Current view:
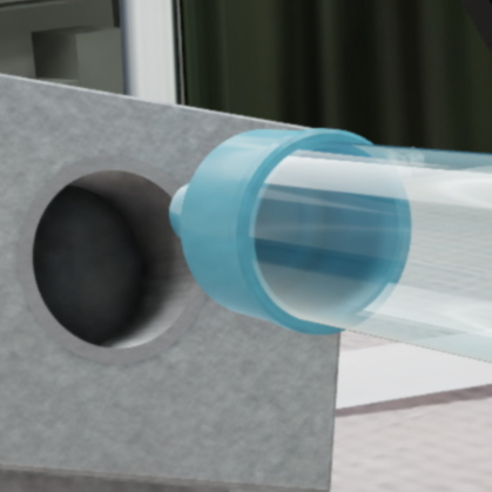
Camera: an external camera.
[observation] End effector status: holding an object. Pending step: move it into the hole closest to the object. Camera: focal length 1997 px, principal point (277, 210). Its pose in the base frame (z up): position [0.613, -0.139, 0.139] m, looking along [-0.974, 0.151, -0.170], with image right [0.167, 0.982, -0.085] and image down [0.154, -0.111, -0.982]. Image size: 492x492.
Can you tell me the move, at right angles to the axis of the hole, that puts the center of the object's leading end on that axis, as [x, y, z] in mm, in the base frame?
[3.2, -5.0, -5.7]
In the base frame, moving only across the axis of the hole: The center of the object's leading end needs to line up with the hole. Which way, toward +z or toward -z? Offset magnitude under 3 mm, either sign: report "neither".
-z
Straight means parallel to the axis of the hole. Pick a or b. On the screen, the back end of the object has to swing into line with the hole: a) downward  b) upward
b
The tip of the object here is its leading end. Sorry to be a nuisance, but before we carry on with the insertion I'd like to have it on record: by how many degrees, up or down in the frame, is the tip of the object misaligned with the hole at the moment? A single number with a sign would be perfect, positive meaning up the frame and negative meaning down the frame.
+10.0°
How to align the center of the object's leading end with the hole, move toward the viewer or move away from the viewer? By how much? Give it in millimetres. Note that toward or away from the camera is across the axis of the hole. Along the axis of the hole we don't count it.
5.9 mm toward
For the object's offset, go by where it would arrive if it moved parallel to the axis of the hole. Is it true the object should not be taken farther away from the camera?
Yes
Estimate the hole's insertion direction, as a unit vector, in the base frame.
[-0.92, -0.35, -0.21]
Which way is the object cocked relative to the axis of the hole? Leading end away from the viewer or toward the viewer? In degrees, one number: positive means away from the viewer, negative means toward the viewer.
-0.3
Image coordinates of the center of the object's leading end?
(194, 212)
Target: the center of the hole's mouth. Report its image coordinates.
(116, 258)
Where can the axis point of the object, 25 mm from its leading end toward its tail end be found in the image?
(260, 222)
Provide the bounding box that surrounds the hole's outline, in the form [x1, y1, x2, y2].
[32, 170, 196, 348]
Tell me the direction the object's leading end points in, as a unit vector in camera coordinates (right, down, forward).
[-0.51, -0.07, 0.86]
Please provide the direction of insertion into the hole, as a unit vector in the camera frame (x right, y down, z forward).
[-0.47, 0.10, 0.87]
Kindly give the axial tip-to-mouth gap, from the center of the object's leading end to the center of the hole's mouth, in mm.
26.0
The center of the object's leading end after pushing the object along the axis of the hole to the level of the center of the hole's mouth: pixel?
(137, 225)
